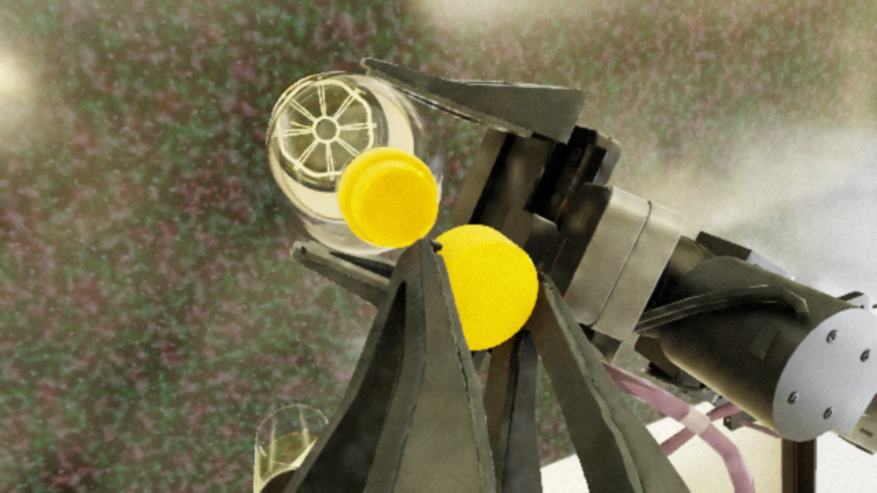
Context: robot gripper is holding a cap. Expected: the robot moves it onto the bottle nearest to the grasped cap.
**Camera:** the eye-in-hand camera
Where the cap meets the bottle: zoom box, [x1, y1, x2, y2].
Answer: [310, 110, 570, 370]
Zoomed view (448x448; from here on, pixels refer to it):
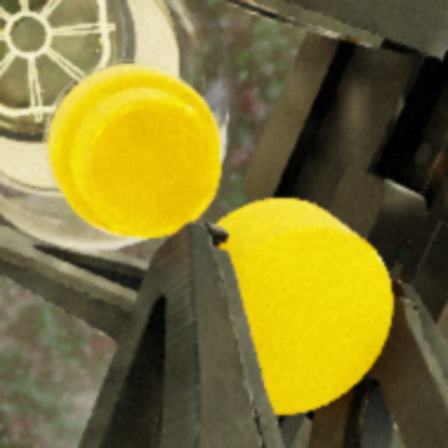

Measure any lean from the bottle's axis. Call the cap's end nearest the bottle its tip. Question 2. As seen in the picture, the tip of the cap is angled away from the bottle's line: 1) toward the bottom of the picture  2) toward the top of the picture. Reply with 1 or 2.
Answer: 2

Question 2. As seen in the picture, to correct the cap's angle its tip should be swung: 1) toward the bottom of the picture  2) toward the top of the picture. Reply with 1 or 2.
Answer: 1

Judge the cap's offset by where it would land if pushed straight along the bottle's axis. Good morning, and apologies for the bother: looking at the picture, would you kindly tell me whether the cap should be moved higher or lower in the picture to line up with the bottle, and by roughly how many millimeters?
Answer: Higher, by 12.2 mm

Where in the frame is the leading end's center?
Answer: (268,290)

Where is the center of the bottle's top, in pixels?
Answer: (152,170)

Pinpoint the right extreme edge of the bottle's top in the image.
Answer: (222,165)

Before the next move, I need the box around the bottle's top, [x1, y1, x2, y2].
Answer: [81, 98, 222, 239]

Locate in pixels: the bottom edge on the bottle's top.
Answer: (154,239)

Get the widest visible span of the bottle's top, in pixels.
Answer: 145

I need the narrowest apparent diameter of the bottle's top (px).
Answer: 136

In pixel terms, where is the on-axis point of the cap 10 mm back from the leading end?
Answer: (296,318)

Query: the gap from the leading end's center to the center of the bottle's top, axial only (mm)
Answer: 31.5

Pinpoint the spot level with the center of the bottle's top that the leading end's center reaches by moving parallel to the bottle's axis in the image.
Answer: (213,232)

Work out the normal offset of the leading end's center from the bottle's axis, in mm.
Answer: 16.3
